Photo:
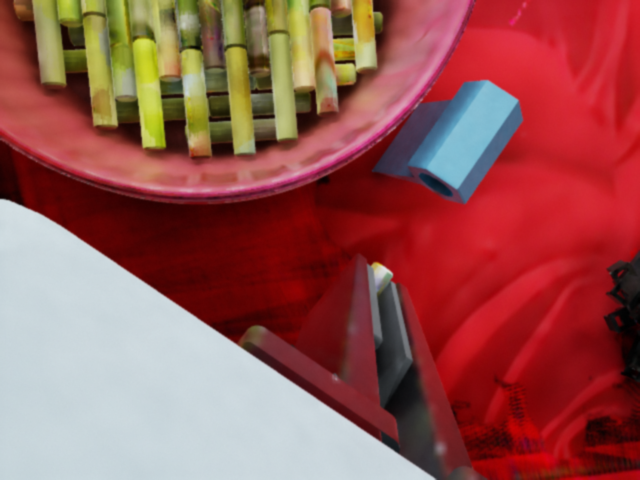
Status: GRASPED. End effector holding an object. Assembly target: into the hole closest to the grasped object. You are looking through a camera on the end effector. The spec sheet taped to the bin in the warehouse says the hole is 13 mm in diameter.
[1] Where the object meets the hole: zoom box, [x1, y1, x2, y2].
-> [360, 140, 510, 290]
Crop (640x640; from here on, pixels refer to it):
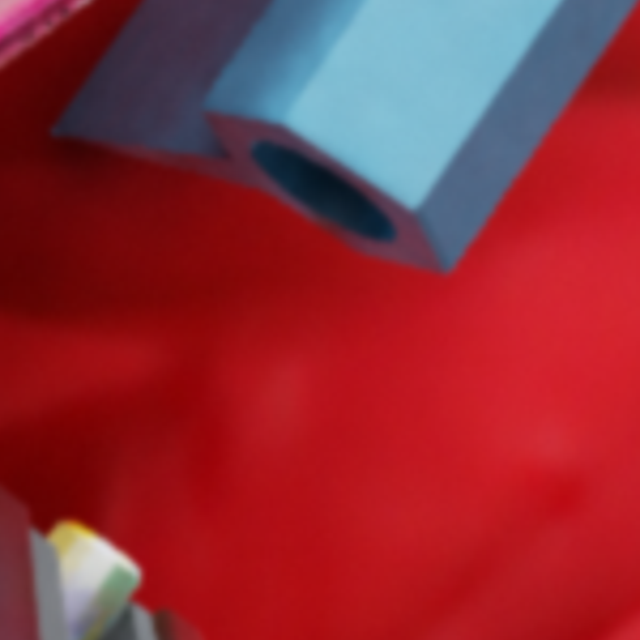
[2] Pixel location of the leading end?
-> (105, 544)
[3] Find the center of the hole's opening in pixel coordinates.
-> (322, 191)
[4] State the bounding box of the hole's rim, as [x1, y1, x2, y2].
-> [250, 140, 396, 241]
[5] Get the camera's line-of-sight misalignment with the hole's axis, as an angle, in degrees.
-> 76
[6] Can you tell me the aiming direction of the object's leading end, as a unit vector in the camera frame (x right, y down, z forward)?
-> [0.58, -0.81, 0.02]
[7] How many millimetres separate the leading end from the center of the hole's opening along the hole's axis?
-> 30.8 mm
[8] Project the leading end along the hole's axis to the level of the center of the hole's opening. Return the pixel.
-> (335, 211)
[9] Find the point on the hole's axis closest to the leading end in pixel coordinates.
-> (88, 529)
